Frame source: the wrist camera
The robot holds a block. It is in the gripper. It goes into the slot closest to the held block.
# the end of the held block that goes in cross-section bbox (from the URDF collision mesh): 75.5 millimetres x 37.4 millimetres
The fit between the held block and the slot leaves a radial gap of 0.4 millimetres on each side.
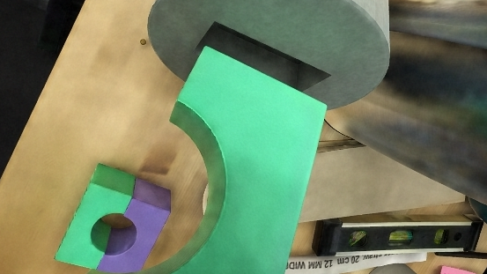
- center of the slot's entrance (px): x=259, y=63
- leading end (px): x=256, y=87
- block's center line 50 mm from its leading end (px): x=225, y=165
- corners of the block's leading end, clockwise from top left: x=205, y=43, x=328, y=104, x=297, y=123, x=193, y=72
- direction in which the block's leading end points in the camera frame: [0.36, -0.81, 0.47]
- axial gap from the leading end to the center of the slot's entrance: 14 mm
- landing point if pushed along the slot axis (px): x=260, y=67
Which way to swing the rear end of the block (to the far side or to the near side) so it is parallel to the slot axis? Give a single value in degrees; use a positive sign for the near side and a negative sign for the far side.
-1
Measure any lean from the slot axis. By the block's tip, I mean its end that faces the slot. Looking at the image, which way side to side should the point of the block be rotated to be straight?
Left
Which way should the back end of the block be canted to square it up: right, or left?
It should be canted right.
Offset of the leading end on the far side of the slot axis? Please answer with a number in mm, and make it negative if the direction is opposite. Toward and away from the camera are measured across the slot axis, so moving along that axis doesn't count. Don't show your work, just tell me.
4
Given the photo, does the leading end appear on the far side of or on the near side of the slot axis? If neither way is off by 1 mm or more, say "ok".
far side
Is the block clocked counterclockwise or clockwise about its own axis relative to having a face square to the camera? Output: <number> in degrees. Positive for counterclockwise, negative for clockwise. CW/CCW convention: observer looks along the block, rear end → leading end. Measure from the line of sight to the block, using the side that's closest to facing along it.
-10
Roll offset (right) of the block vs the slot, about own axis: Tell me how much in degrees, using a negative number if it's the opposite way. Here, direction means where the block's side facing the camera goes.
-8
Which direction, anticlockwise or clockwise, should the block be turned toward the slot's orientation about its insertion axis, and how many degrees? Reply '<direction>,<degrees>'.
clockwise,8
